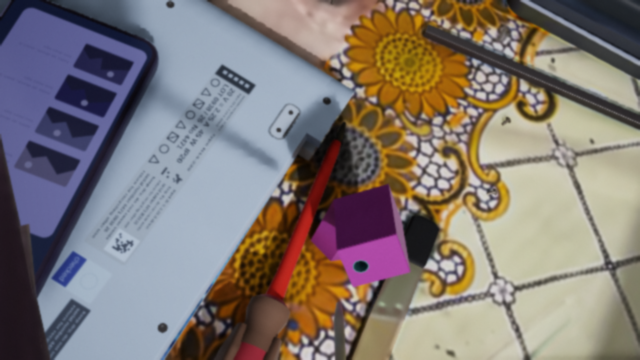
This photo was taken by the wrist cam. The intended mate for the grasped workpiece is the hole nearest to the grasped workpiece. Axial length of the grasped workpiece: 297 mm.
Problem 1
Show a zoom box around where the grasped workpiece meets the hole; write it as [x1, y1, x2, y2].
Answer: [240, 190, 410, 360]
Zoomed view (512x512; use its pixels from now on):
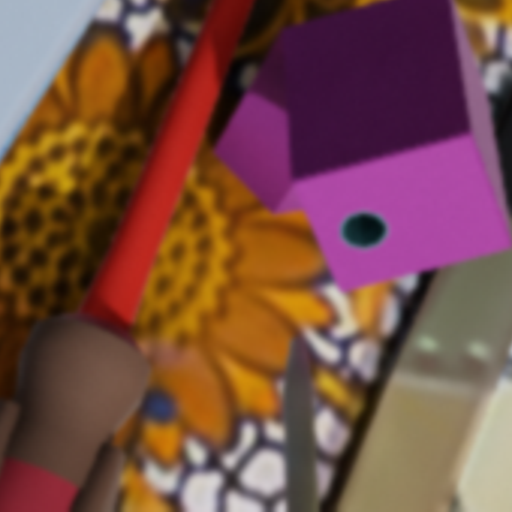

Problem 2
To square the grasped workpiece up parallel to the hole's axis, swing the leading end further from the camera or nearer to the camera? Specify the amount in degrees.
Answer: Nearer, 10 degrees

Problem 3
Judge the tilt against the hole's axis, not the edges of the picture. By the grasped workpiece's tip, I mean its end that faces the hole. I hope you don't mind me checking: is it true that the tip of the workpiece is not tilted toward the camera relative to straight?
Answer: Yes

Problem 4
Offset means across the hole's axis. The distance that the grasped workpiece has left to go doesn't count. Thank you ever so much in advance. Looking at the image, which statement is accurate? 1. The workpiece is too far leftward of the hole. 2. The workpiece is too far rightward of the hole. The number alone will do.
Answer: 1

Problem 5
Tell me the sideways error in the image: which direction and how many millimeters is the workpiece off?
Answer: Left, 9.8 mm

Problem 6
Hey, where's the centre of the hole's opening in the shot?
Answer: (363, 230)

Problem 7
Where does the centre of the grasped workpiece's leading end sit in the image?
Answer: (297, 338)

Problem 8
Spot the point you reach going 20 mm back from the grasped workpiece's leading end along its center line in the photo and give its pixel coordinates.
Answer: (300, 433)

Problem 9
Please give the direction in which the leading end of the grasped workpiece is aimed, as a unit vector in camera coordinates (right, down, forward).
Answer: [0.00, -0.42, 0.91]

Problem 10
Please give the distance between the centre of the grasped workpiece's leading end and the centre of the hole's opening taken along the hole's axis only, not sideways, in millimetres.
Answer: 19.9 mm

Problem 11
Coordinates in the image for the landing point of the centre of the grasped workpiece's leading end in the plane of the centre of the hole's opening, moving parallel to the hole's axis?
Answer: (291, 233)
